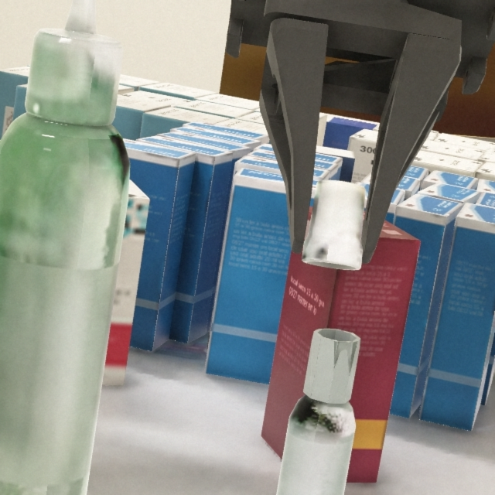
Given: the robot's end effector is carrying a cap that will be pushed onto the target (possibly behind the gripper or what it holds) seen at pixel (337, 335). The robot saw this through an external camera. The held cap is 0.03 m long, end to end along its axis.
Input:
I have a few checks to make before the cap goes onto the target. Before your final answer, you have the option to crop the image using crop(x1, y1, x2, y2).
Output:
crop(160, 110, 420, 370)
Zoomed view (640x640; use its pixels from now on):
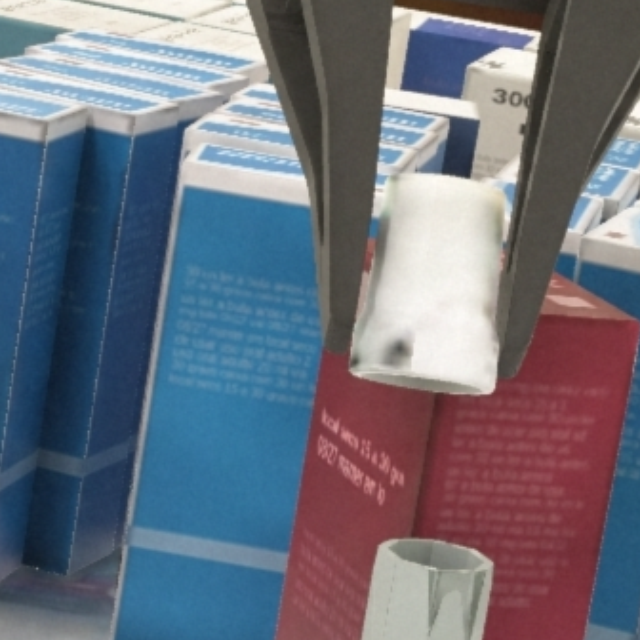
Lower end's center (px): [421, 383]
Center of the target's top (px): [436, 555]
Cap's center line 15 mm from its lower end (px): [434, 282]
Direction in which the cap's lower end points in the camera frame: [-0.14, 0.99, -0.10]
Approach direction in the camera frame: [-0.15, 0.96, 0.22]
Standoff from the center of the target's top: 25.3 mm
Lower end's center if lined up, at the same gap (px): [465, 390]
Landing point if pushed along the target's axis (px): [393, 548]
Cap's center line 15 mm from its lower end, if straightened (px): [437, 284]
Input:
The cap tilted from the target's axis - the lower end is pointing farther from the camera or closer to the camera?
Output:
Closer
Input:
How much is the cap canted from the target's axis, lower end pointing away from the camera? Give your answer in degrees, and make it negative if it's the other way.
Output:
-18.3
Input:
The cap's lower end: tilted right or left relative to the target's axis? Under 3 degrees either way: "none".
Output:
none
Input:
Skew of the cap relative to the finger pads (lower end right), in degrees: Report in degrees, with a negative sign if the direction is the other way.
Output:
1.1
